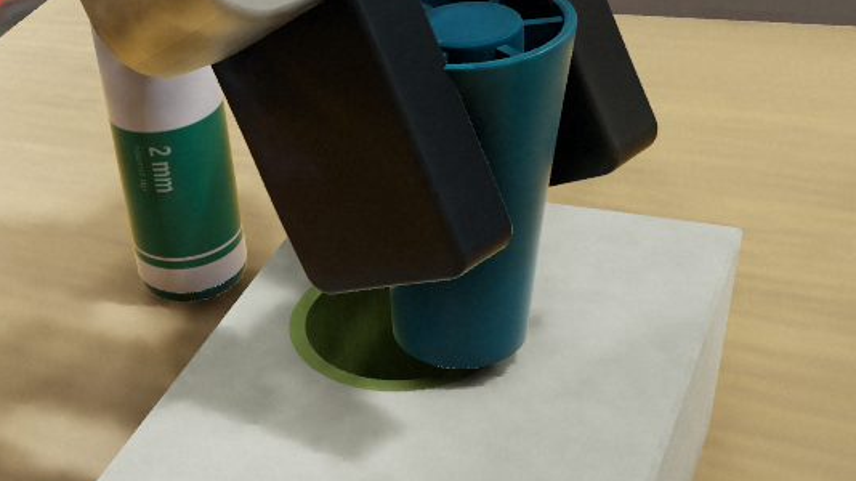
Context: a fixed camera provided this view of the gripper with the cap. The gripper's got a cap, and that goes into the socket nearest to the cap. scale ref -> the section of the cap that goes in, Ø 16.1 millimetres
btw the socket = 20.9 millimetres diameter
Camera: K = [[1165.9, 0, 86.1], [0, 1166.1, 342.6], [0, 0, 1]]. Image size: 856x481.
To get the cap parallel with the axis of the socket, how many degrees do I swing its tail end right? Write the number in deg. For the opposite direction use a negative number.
-1.2
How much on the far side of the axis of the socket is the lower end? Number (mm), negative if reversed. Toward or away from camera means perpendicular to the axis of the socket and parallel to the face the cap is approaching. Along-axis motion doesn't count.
-5.1
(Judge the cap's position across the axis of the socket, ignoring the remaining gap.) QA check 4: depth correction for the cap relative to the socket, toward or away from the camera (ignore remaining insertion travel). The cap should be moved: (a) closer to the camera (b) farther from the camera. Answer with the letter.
b
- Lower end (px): [459, 329]
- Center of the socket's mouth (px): [398, 320]
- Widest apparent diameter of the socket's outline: 190 px
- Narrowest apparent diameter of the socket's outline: 113 px
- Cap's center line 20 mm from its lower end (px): [463, 168]
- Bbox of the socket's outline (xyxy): [305, 266, 495, 380]
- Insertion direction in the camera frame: [0.20, 0.77, 0.60]
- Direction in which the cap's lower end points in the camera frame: [0.18, 0.77, 0.61]
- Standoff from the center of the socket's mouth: 2.5 mm
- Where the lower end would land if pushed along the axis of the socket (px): [459, 347]
